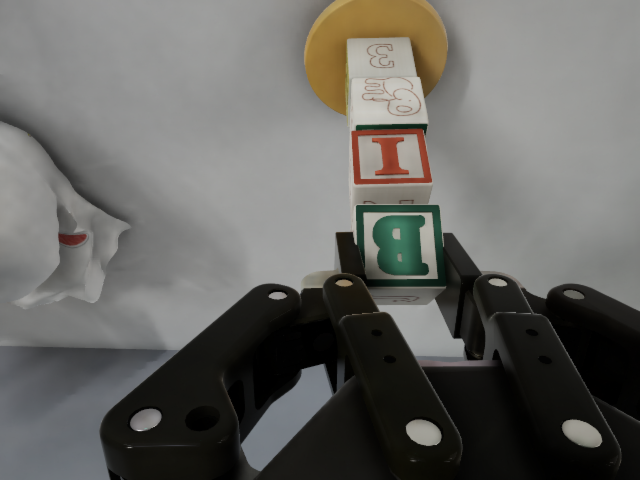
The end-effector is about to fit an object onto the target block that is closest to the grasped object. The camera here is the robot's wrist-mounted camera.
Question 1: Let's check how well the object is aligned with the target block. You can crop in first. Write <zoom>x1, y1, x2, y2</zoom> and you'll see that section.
<zoom>260, 90, 500, 330</zoom>
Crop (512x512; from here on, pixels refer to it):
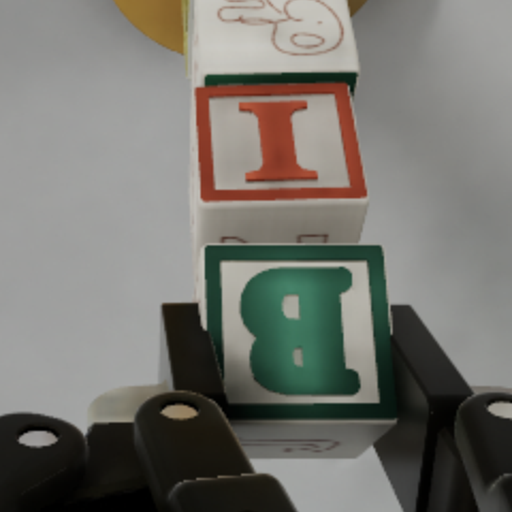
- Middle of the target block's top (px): [276, 256]
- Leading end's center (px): [280, 275]
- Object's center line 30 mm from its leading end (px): [289, 442]
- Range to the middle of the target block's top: 18.6 cm
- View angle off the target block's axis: 53°
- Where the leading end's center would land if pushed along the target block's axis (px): [276, 238]
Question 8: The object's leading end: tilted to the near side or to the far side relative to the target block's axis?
Near side
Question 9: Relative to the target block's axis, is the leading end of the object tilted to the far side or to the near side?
Near side
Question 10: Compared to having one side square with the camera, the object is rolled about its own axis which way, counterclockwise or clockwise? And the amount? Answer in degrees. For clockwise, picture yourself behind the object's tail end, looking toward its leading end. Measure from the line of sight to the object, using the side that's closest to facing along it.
Clockwise, 9°
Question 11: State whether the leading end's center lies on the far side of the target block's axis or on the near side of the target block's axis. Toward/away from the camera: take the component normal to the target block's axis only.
Near side
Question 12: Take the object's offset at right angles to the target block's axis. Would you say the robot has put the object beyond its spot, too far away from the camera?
No
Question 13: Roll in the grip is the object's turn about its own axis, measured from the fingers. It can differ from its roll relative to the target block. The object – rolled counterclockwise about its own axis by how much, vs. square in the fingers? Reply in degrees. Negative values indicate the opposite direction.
1
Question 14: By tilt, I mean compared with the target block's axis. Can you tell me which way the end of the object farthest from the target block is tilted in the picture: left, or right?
Left
